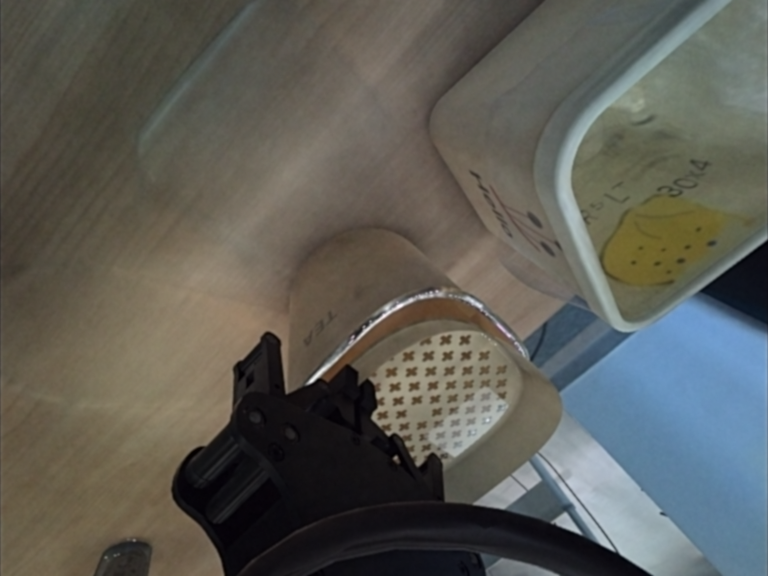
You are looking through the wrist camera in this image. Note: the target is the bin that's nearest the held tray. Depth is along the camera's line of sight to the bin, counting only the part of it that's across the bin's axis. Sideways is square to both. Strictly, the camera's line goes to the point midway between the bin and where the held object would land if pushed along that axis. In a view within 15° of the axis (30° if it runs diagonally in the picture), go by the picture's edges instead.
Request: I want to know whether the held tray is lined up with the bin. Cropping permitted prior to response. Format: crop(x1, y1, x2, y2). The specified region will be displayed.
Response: crop(180, 176, 580, 576)
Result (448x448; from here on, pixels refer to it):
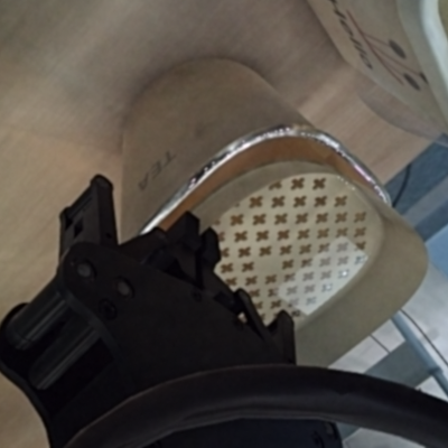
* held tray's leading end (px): (267, 263)
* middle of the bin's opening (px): (265, 255)
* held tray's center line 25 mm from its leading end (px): (284, 305)
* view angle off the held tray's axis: 52°
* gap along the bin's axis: 9.5 mm
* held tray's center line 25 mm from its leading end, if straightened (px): (287, 305)
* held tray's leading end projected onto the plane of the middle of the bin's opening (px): (260, 249)
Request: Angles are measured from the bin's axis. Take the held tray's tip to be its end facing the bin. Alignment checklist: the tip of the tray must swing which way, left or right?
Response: left
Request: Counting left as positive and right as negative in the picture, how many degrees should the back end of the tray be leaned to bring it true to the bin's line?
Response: -3°
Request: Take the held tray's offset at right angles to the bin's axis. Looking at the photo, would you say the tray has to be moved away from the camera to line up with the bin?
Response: Yes
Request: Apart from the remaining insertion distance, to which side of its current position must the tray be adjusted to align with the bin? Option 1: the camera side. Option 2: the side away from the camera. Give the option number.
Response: 2
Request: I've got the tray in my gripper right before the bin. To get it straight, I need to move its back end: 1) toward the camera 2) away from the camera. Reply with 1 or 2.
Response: 2
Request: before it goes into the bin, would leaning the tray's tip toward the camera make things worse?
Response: no
